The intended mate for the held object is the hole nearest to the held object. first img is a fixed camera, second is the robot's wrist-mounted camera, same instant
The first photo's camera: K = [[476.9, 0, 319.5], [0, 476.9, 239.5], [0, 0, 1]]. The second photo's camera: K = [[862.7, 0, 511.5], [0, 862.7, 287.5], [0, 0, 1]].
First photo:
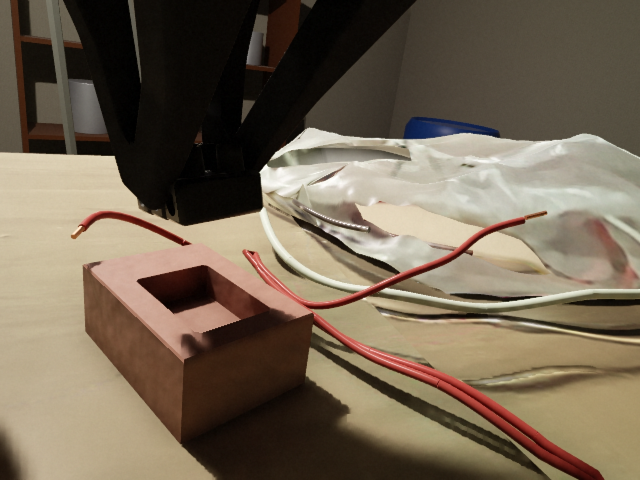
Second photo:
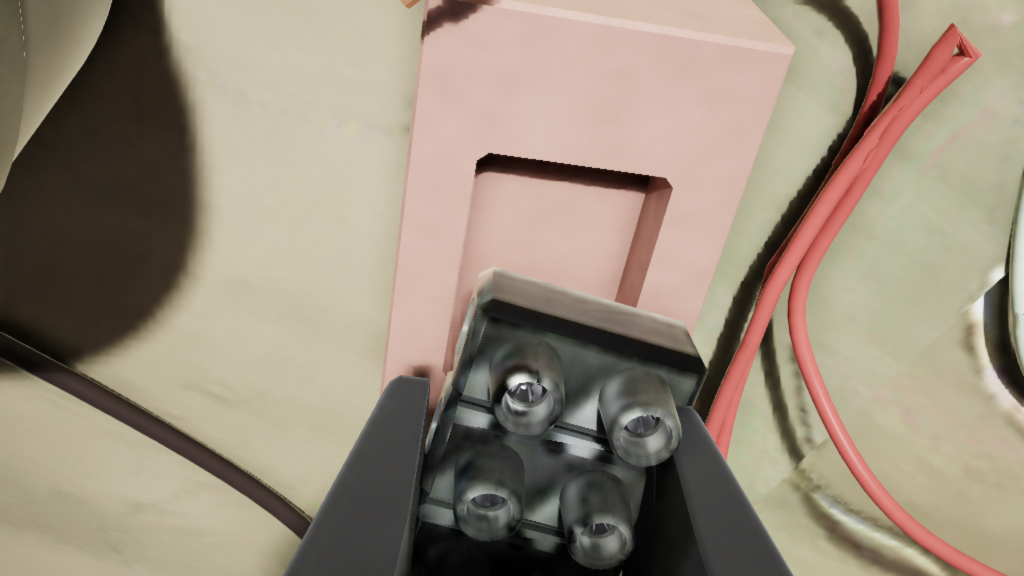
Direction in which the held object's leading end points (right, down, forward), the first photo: [0.07, 0.97, 0.24]
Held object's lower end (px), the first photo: (198, 211)

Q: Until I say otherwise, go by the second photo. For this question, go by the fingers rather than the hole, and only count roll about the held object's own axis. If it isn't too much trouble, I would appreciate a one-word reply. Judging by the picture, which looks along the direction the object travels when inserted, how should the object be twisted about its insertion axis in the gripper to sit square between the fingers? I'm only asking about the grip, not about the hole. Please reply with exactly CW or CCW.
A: CCW

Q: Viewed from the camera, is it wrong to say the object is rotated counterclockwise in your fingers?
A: Yes
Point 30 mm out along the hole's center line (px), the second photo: (574, 460)
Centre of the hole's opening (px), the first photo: (202, 294)
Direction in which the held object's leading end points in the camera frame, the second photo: [-0.01, -0.36, 0.93]
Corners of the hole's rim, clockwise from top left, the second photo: (478, 151), (675, 179), (609, 395), (441, 377)
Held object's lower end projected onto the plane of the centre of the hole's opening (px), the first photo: (194, 298)

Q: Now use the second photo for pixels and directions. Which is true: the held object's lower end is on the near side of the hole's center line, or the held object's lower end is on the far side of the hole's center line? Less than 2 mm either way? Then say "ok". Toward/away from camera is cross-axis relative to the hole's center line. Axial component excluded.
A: ok
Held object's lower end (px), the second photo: (537, 428)

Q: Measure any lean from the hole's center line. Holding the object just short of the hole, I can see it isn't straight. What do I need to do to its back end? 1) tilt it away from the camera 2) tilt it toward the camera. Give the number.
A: 1

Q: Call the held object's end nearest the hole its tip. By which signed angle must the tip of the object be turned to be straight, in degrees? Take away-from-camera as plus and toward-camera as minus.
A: -13°

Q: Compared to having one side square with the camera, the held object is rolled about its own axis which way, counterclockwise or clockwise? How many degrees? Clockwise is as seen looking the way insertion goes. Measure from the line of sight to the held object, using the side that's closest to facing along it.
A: Clockwise, 22°

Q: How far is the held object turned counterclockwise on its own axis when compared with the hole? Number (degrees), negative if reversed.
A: -8

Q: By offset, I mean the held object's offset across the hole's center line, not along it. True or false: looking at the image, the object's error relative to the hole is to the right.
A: False

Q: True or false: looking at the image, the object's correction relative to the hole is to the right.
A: True
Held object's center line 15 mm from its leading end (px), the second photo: (544, 518)
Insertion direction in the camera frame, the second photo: [-0.04, -0.56, 0.83]
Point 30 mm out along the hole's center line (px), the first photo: (207, 189)
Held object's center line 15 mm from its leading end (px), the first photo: (190, 151)
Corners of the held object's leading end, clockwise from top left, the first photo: (138, 212), (211, 199), (266, 211), (181, 228)
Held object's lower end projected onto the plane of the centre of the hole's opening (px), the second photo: (525, 290)
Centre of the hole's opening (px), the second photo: (550, 285)
